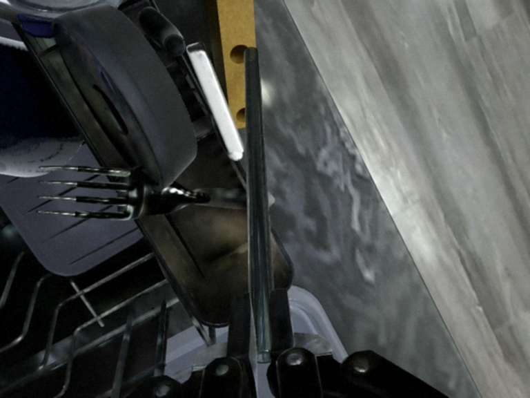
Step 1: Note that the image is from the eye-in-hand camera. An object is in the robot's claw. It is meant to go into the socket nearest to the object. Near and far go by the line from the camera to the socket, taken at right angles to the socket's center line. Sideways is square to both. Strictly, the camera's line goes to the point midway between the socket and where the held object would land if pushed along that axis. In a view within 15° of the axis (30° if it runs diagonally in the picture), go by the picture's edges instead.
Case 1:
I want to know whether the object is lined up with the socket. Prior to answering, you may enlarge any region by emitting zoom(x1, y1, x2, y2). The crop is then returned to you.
zoom(200, 0, 300, 100)
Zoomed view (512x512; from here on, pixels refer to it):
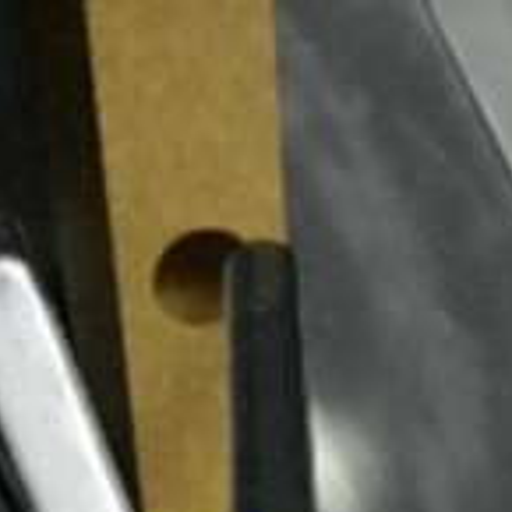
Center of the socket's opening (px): (204, 277)
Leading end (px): (263, 274)
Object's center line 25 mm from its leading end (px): (268, 379)
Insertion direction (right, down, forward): [-0.29, -0.71, 0.64]
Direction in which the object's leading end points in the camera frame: [-0.04, -0.73, 0.68]
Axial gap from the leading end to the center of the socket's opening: 2.6 mm
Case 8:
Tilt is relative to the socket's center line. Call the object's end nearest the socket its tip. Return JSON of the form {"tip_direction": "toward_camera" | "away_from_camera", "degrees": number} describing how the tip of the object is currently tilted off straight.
{"tip_direction": "away_from_camera", "degrees": 6.7}
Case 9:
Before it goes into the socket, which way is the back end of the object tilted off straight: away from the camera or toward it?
The back end is tilted 6.7° toward the camera.
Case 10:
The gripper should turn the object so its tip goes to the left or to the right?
So the tip goes to the left.
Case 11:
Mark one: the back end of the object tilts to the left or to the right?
left
